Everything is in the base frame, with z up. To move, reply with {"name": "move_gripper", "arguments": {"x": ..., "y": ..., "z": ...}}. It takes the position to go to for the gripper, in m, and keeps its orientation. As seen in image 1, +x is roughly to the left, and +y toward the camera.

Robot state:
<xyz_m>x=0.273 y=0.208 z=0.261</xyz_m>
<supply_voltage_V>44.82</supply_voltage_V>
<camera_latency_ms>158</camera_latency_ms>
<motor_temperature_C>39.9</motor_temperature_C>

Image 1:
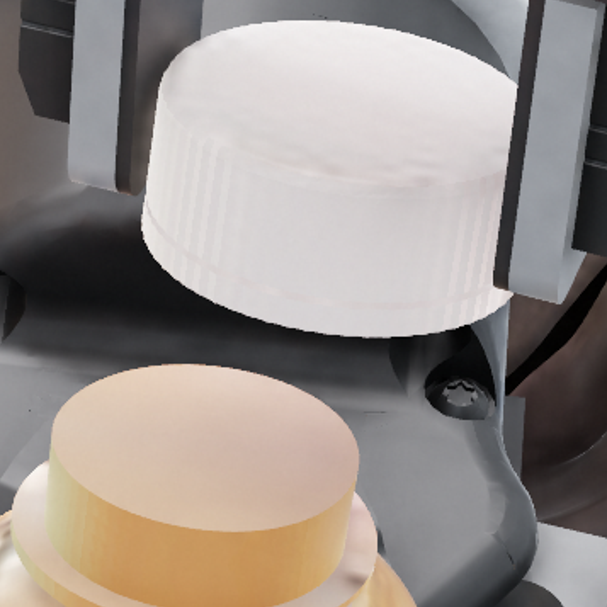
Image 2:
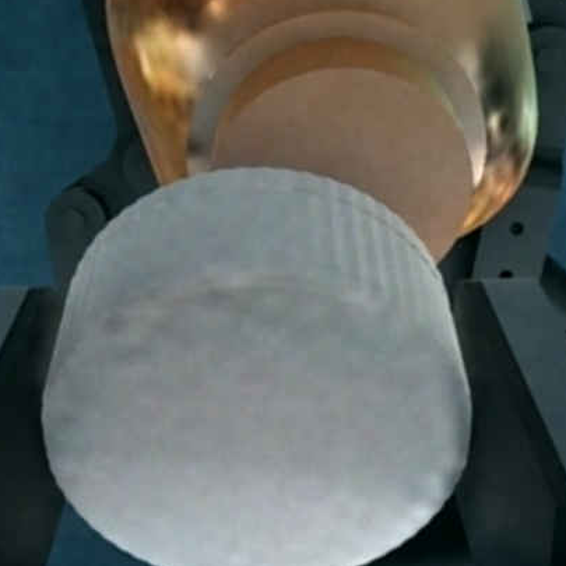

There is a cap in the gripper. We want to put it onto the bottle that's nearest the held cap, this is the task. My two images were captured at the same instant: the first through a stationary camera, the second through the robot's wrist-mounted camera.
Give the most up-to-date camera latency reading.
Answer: 158 ms
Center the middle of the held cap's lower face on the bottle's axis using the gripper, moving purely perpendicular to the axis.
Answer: {"name": "move_gripper", "arguments": {"x": 0.283, "y": 0.207, "z": 0.261}}
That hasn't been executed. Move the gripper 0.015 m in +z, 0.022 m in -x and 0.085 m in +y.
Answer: {"name": "move_gripper", "arguments": {"x": 0.251, "y": 0.293, "z": 0.276}}
